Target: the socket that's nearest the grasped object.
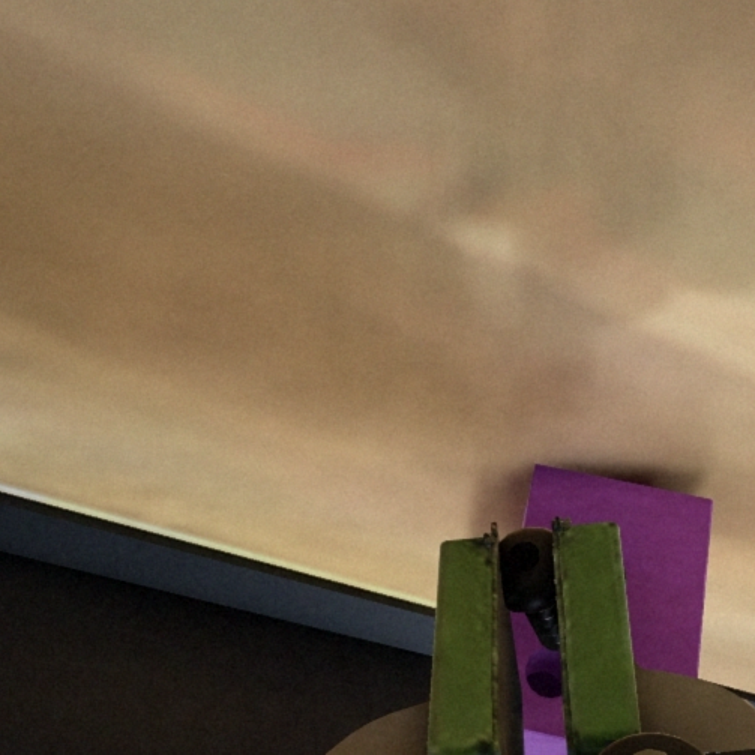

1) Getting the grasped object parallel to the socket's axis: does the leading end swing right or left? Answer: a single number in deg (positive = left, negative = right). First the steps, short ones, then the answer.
Leading end at (561, 632)
10 mm back along its center line: (542, 595)
If it were straight, that would be at (569, 605)
The difference has a component of 29.4 px left
At about 8.31 px/mm, that's 29.4 / 8.31 = 3.5 mm
Its tail end leans asin(3.5 / 10) = 20° that way, so its leading end points right
Answer: 20
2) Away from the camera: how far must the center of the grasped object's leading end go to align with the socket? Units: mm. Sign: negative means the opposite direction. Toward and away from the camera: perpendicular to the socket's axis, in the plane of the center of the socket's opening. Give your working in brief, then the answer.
Leading end at (561, 632), socket at (549, 672)
Gap along the axis ≈ 25.5 mm
Pushed straight in, it lands at (541, 691)
Its miss has a component of 20.1 px towards the camera
Scale that way ≈ 7.05 px/mm
Offset = 20.1 / 7.05 = 2.9 mm
Answer: 2.9
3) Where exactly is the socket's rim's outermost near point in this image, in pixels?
(541, 696)
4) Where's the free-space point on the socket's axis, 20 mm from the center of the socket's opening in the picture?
(564, 626)
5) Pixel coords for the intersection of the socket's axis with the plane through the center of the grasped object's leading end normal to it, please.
(569, 612)
